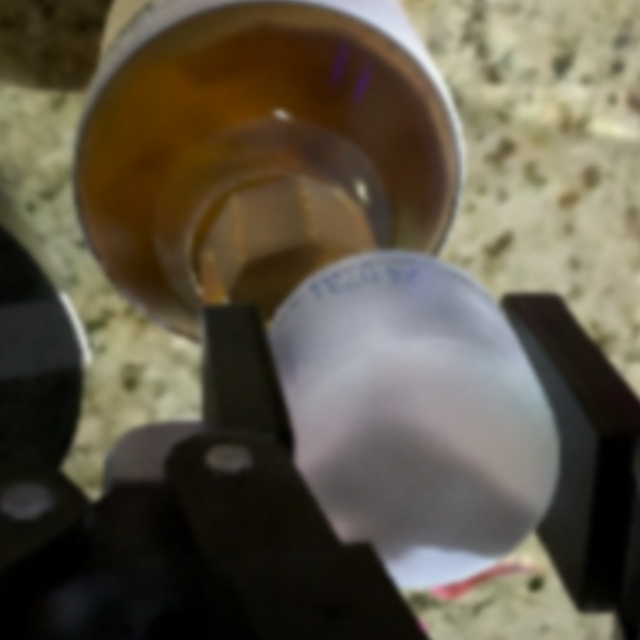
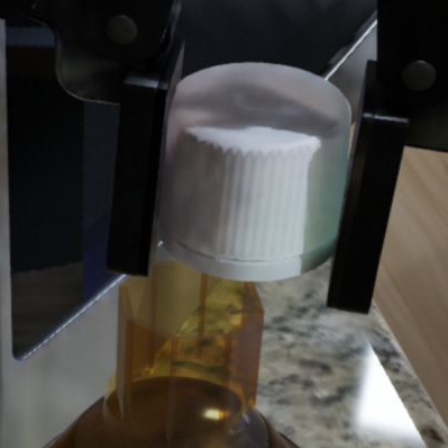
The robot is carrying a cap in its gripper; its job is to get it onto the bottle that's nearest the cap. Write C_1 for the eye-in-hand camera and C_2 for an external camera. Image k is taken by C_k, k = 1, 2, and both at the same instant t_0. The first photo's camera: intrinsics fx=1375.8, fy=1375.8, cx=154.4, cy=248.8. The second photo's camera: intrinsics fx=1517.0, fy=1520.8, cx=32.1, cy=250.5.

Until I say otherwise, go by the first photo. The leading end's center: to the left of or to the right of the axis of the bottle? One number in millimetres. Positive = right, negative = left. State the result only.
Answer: +8.9
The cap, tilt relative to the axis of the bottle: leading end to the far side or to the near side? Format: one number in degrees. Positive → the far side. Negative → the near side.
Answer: +1
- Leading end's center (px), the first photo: [387, 369]
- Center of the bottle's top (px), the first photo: [302, 323]
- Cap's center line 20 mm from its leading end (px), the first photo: [408, 452]
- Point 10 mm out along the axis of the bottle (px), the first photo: [308, 358]
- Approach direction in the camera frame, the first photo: [0.03, -0.37, 0.93]
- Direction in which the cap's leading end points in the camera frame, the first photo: [0.04, -0.36, 0.93]
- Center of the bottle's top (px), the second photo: [190, 297]
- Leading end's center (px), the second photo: [248, 231]
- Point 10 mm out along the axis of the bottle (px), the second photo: [193, 250]
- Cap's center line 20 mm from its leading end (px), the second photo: [254, 126]
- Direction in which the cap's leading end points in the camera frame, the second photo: [0.03, 0.84, 0.54]
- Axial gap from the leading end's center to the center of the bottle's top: 14.5 mm
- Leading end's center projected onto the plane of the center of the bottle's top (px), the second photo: [242, 301]
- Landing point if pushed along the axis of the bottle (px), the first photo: [372, 318]
